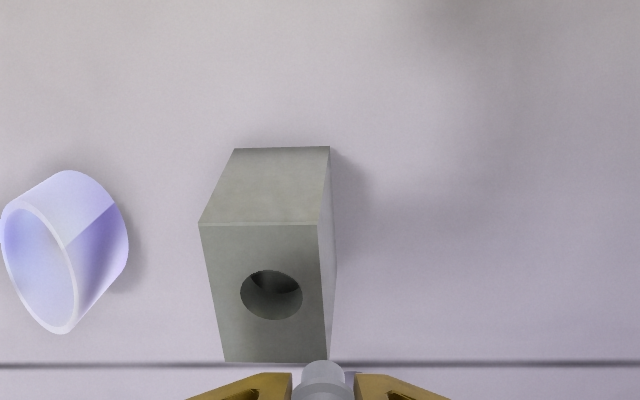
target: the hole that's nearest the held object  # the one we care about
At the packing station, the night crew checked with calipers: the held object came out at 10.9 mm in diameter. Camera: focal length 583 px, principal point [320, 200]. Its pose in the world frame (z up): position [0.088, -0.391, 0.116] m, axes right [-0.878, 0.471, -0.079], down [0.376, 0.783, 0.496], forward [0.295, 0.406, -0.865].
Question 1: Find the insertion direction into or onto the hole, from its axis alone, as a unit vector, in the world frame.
[0.00, 0.00, -1.00]
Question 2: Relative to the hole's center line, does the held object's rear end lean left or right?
right
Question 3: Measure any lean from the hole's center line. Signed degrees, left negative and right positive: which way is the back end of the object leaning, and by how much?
+3°
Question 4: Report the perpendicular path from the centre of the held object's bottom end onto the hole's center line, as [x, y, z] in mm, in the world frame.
[6.4, -10.5, 0.0]
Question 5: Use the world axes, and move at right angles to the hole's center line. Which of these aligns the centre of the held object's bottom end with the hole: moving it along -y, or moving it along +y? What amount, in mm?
-y, 10.5 mm
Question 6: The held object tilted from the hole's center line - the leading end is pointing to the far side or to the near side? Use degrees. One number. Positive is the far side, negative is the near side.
4
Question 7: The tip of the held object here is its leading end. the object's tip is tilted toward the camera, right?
no
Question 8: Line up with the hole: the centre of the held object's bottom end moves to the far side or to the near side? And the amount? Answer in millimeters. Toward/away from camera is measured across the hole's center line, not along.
near side, 4.7 mm
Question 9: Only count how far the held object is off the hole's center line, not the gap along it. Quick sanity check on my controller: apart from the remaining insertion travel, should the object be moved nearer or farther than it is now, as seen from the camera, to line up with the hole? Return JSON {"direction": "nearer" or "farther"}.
{"direction": "nearer"}
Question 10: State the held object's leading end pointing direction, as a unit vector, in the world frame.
[0.09, 0.03, -1.00]
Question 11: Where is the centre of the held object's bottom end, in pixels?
[322, 376]
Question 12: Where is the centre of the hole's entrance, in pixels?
[271, 295]
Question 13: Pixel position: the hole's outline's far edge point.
[268, 319]
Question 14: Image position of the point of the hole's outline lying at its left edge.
[240, 290]
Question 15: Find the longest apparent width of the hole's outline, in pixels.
63 px
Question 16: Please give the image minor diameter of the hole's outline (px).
49 px
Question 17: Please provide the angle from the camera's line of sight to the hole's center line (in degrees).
40°
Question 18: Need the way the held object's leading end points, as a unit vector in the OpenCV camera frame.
[0.01, -0.44, 0.90]
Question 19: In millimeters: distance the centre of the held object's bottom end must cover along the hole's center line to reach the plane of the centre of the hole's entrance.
13.1 mm
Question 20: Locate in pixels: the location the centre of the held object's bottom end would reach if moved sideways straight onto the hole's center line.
[259, 346]
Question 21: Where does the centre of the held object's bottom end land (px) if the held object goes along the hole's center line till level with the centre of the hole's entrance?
[328, 324]
